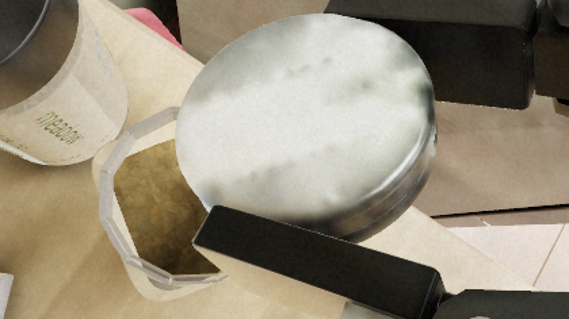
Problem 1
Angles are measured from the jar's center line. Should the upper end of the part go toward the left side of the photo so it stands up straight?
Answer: No
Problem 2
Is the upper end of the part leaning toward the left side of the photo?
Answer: Yes
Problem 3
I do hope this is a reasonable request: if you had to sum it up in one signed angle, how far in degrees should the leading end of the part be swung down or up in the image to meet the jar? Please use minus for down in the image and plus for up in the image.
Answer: +24.0°
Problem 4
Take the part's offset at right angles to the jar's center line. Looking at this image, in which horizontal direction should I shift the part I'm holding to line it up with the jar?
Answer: To the left.
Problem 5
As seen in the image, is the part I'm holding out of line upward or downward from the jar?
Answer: upward
